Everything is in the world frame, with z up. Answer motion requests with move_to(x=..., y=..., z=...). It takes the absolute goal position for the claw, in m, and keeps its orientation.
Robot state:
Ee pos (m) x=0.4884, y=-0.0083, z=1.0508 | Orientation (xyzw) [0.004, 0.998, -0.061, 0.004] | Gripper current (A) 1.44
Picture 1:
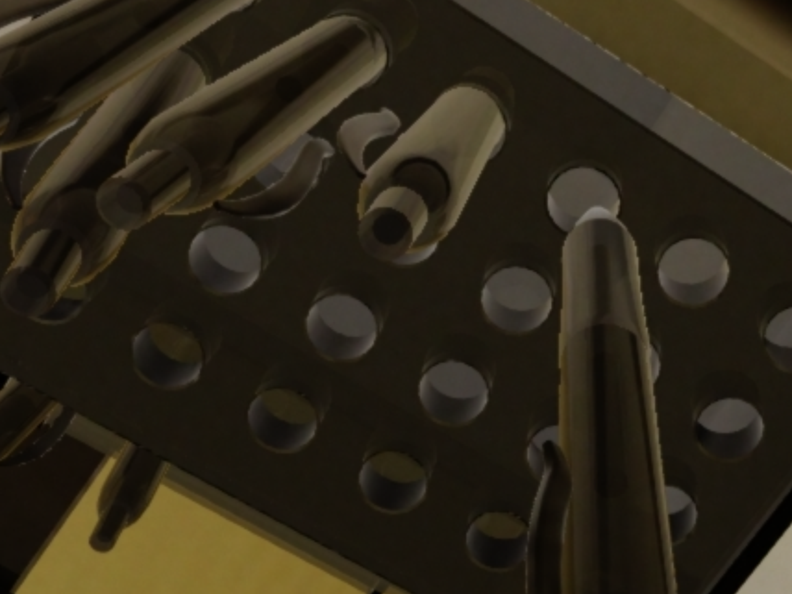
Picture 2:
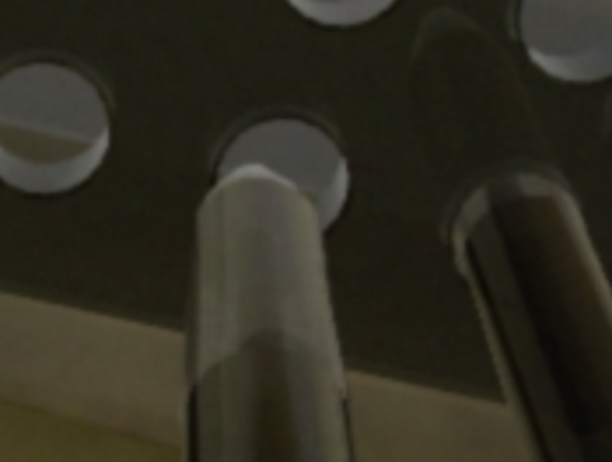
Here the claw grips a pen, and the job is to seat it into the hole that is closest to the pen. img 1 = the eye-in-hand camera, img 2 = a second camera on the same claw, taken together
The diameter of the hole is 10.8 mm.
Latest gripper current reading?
1.44 A
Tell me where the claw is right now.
x=0.4884, y=-0.0083, z=1.0508
